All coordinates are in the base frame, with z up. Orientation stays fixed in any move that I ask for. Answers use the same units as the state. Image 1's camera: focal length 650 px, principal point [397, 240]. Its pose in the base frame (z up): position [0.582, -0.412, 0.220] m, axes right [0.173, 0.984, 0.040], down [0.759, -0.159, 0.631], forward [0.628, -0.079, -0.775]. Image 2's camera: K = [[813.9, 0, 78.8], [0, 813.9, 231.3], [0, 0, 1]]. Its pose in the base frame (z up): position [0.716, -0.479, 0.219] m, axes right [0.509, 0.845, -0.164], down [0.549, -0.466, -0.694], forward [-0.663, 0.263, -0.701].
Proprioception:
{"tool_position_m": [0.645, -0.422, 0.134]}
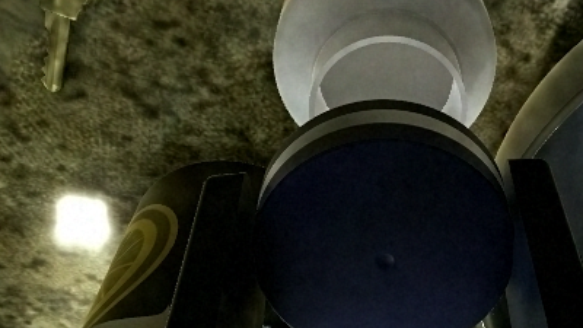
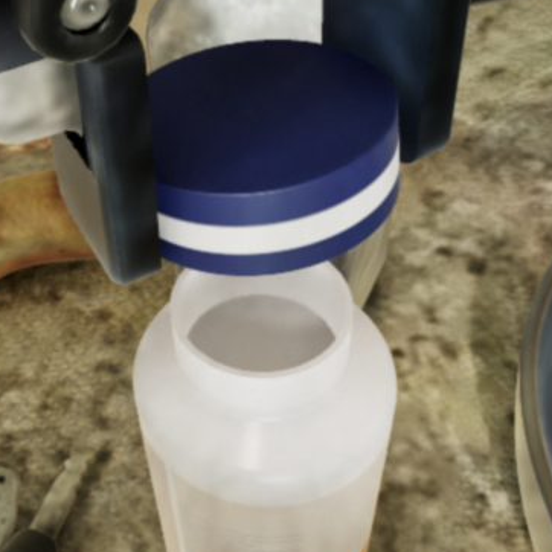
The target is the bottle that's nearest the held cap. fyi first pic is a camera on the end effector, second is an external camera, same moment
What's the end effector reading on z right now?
0.134 m

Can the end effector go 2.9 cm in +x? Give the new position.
[0.674, -0.422, 0.134]
